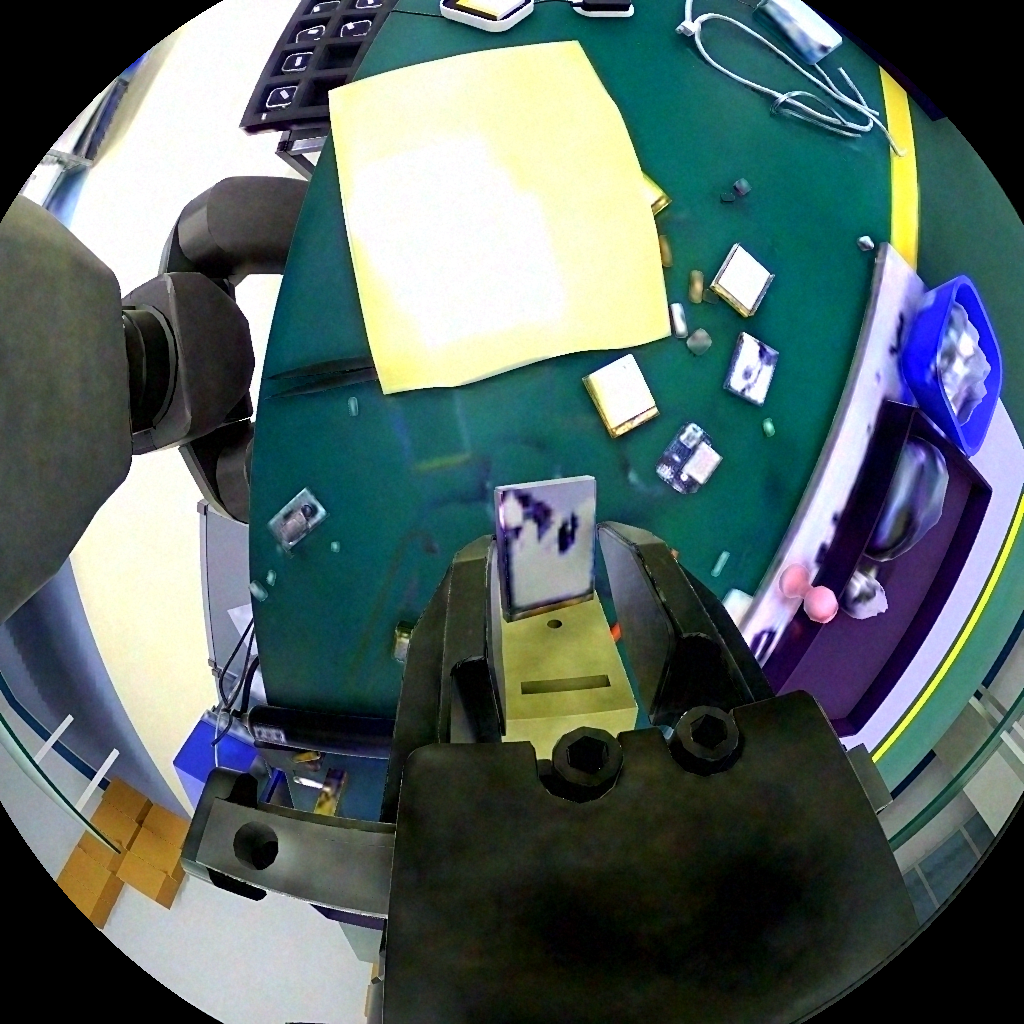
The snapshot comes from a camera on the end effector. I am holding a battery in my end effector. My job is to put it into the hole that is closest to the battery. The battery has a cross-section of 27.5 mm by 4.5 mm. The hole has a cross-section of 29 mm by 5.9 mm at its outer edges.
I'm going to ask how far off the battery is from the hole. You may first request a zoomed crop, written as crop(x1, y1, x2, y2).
crop(340, 410, 670, 740)
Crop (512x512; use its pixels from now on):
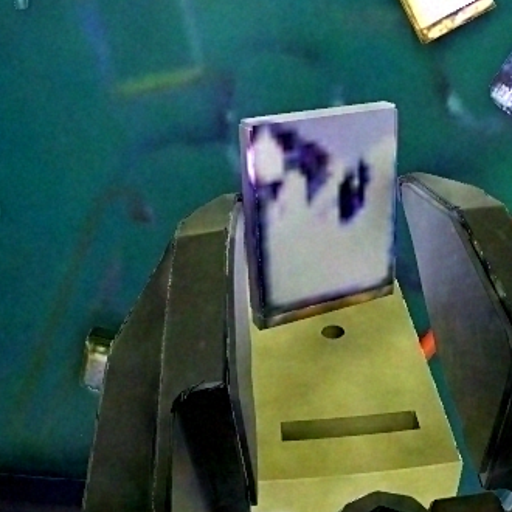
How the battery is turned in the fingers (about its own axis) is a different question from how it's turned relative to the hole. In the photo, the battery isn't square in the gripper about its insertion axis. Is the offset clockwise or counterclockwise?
Counterclockwise
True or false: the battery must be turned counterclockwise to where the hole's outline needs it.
False
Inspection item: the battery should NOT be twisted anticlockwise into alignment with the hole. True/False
True
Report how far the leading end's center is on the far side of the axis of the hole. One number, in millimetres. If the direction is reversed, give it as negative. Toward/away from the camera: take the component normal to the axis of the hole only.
-0.6
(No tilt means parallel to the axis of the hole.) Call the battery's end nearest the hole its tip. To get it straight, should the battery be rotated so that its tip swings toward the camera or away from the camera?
Away from the camera
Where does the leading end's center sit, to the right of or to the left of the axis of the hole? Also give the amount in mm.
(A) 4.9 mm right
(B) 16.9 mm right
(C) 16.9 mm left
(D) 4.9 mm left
D
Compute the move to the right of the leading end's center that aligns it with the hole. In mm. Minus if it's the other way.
4.9
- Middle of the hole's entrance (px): (350, 426)
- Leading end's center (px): (325, 308)
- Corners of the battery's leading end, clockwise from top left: (251, 320), (381, 286), (394, 295), (261, 332)
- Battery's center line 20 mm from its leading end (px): (323, 204)
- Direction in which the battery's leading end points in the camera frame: [0.05, 0.97, 0.25]
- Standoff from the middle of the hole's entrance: 31.2 mm
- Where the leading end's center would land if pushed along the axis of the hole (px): (326, 428)
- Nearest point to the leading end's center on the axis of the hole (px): (352, 306)
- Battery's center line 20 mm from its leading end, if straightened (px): (323, 209)
